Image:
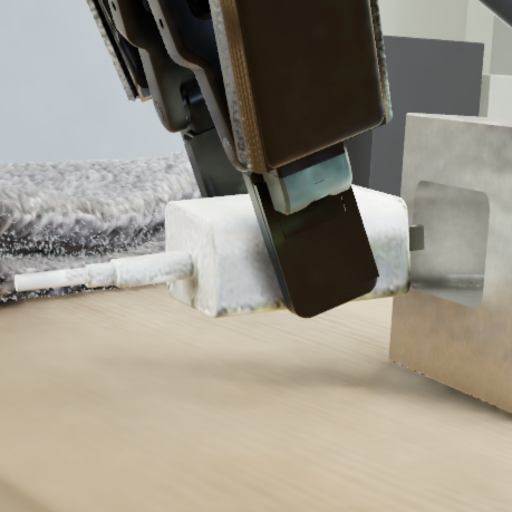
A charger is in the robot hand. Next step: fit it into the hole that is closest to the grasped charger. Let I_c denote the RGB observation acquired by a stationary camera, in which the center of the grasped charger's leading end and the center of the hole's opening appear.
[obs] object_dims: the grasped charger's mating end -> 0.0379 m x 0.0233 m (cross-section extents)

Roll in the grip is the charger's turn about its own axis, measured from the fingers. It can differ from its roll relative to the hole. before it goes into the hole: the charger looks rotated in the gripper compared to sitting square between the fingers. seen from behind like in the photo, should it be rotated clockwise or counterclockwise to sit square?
clockwise

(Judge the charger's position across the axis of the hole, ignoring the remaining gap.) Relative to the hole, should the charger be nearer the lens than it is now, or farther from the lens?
Nearer

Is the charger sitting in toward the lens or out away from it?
out

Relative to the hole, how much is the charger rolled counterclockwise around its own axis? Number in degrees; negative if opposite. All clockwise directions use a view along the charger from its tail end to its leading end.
-1.2

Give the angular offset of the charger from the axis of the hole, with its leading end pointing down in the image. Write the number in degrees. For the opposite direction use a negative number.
-7.6

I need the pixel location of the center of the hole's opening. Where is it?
(447, 242)

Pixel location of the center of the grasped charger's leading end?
(412, 233)

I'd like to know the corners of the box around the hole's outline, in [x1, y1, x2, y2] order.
[407, 178, 491, 311]

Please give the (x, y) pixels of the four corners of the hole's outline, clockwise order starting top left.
(415, 178), (491, 193), (481, 311), (407, 287)

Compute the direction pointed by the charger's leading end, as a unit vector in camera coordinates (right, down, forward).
[0.94, -0.10, 0.33]

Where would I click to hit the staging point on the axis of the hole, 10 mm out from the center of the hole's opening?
(409, 241)

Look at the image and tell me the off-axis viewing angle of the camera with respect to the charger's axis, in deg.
66.8

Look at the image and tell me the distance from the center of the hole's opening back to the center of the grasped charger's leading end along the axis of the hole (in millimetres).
4.9

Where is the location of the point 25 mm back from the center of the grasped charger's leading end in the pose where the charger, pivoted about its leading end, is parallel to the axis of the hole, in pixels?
(316, 230)

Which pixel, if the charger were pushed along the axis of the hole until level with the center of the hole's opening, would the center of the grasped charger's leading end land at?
(430, 234)
